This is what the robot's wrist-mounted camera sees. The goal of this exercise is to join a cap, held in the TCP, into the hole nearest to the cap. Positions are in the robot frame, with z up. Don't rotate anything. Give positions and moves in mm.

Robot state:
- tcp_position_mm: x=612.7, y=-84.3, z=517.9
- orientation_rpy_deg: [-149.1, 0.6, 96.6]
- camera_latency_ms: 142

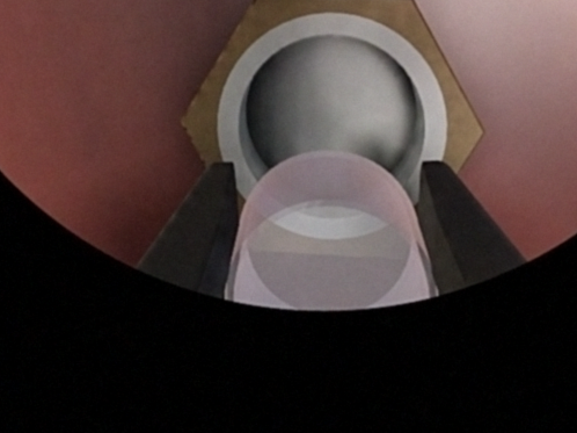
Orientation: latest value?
[-149.1, 0.6, 96.6]
